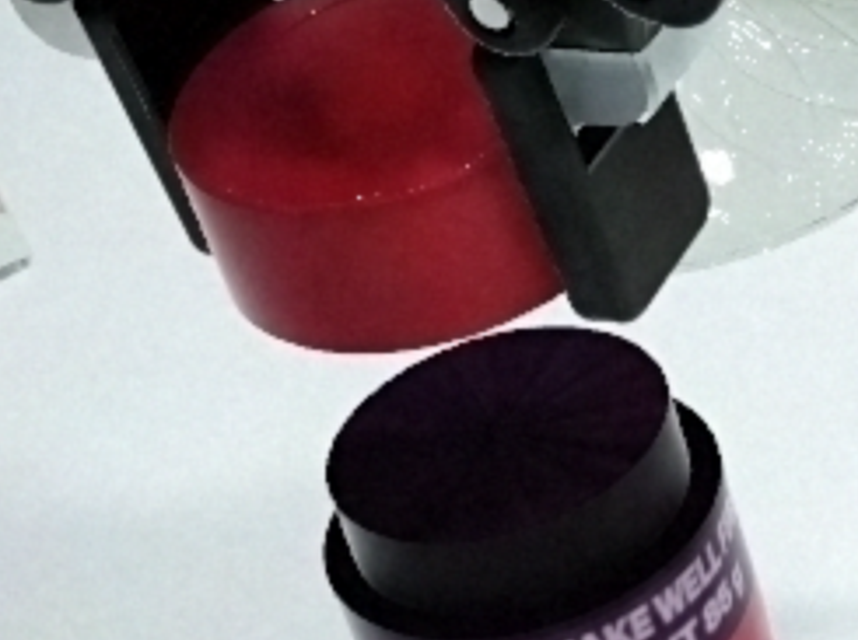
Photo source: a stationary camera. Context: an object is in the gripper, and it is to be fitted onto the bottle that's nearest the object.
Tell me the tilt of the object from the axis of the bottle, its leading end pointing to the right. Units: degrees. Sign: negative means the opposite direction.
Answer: 1
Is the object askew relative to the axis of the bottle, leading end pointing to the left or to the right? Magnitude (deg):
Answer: Right, 1 degree
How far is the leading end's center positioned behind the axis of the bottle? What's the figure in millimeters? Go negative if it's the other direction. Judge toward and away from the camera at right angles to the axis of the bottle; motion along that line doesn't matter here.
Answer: -4
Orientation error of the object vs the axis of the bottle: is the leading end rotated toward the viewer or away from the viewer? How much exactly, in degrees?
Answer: Away, 3 degrees
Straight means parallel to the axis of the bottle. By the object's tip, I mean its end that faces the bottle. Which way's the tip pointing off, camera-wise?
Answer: Away from the camera.
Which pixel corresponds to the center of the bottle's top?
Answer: [497, 430]
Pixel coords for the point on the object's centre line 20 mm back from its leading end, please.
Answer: [385, 68]
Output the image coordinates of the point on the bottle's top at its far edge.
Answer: [466, 339]
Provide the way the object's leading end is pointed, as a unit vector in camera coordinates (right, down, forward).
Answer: [0.19, 0.75, 0.63]
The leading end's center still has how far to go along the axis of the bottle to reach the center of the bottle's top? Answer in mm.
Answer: 33 mm
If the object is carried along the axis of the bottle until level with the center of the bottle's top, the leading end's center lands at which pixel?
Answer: [516, 442]
